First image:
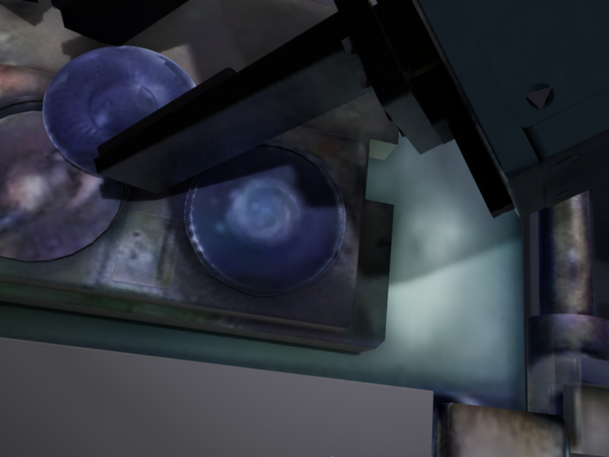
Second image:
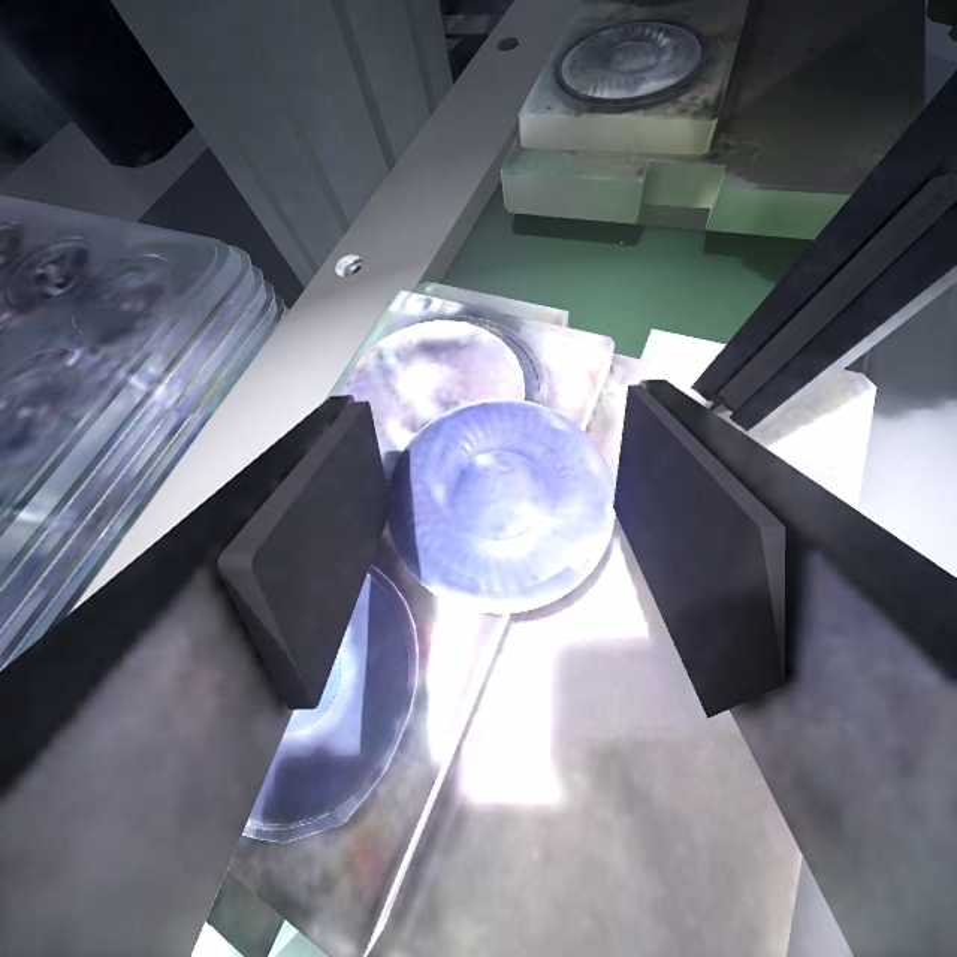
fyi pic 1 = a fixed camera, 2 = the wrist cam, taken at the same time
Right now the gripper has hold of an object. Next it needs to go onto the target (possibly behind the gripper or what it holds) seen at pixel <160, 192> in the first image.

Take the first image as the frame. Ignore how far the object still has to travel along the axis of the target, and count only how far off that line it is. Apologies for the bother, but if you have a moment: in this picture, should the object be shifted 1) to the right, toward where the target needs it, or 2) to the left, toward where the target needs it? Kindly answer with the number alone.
1
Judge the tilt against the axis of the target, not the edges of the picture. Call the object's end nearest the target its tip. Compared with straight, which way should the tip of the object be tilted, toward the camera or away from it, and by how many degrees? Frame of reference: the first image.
Away from the camera, 5°
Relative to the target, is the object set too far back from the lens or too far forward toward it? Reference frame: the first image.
Too far back from the lens, 24.9 mm.
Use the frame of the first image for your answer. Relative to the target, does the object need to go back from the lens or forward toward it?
Forward toward the lens, 24.9 mm.
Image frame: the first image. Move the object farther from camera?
No
